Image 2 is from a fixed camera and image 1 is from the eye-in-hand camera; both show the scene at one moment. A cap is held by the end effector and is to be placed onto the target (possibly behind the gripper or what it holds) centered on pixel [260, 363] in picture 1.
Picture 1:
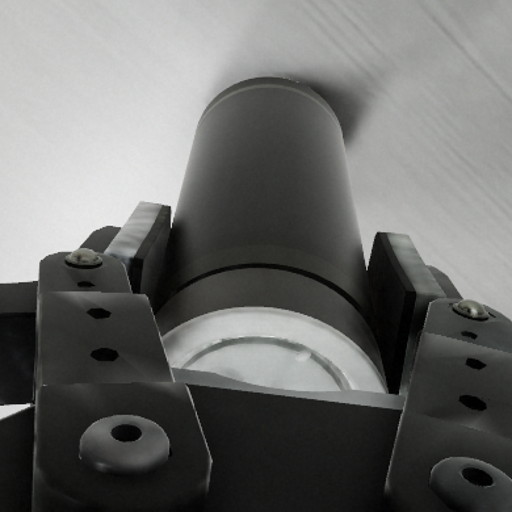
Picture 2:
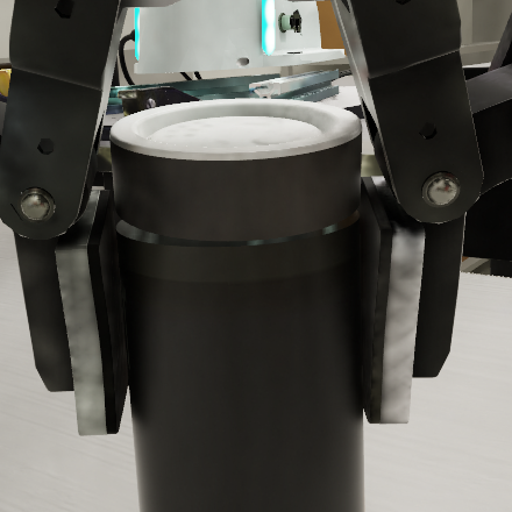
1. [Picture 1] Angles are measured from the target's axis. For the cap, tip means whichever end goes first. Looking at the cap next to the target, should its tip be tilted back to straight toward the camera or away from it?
Its tip should be tilted back toward the camera.
